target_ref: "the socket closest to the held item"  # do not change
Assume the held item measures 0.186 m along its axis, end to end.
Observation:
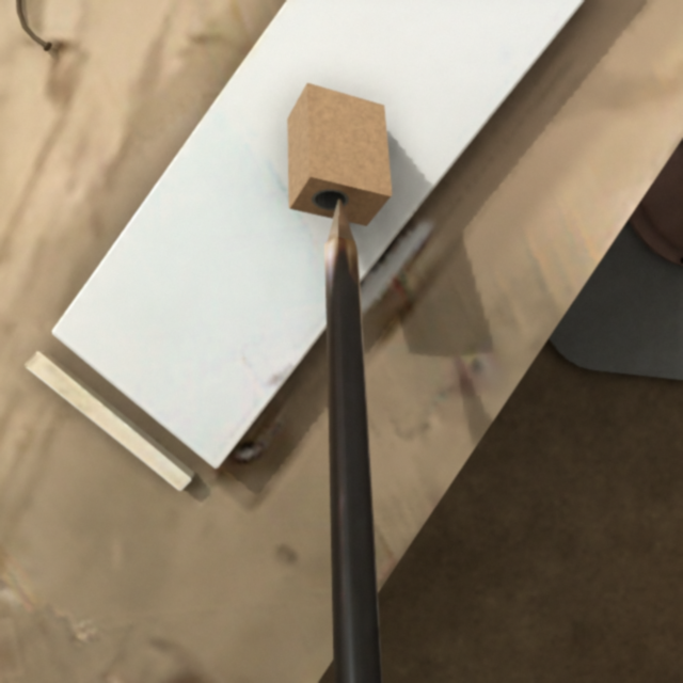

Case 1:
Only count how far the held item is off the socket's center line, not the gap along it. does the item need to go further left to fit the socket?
yes
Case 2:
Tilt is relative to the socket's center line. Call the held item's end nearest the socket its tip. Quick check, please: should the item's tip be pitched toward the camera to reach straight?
Yes
